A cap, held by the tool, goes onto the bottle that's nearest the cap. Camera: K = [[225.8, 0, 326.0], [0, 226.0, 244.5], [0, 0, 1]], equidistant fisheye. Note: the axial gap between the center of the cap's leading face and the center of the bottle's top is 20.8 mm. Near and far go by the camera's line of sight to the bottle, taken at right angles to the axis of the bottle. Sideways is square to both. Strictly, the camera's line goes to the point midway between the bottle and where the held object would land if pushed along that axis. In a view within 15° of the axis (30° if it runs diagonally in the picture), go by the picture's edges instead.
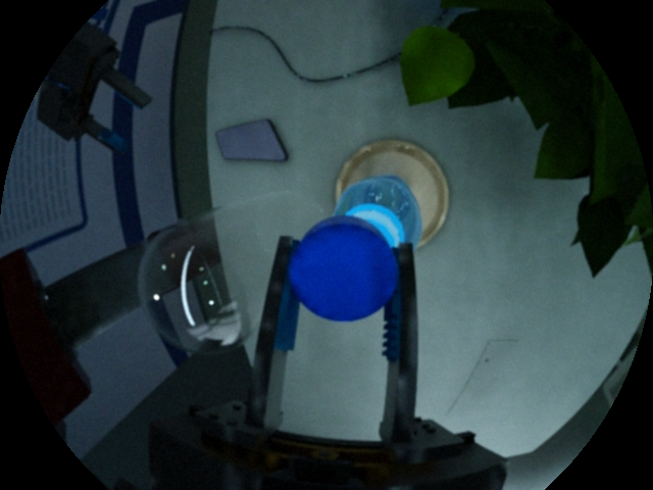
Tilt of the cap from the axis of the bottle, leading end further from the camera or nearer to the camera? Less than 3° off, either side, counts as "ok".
further
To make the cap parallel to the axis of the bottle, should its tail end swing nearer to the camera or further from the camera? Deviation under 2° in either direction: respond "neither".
further
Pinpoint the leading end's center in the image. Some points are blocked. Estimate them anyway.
[344, 259]
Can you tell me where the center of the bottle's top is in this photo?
[364, 248]
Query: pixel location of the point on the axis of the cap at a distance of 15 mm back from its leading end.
[343, 273]
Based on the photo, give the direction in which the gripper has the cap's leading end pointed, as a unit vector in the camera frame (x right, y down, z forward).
[0.10, -0.31, 0.94]
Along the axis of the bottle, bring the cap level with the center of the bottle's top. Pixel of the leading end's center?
[354, 244]
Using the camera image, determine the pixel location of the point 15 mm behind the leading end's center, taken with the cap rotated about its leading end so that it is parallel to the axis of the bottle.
[335, 273]
